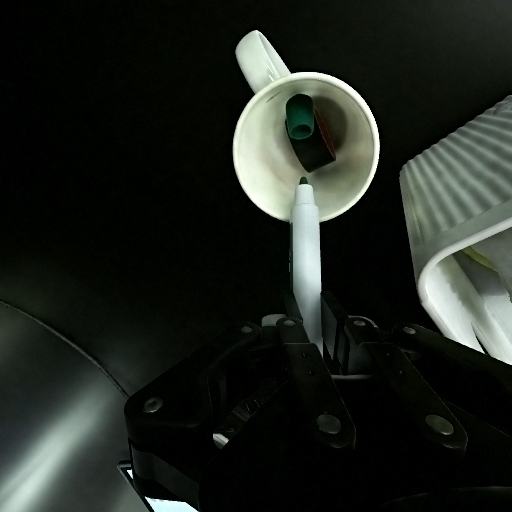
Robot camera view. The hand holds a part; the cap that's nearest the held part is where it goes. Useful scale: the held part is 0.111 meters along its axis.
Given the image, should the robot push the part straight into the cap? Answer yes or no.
No. Tilt the part's rear end 3.8° closer to the camera, pivoting on its leading end. Move the part 0.6 mm left and 0.8 mm farther from the camera. Then slide it straight in.
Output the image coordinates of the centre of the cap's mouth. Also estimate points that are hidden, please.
[301, 132]
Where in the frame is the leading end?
[303, 177]
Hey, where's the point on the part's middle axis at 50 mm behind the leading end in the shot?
[304, 254]
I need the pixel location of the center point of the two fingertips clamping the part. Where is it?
[304, 307]
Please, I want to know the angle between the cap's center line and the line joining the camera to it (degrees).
50.8°
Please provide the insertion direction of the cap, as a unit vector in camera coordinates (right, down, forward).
[0.02, -0.96, 0.28]
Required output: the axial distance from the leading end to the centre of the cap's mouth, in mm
35.1 mm
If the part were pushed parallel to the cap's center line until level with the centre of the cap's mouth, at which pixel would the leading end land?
[302, 131]
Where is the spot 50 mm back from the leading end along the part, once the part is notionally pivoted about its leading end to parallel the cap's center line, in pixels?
[305, 253]
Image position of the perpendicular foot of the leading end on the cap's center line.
[302, 178]
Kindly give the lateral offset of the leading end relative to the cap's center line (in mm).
1.0 mm
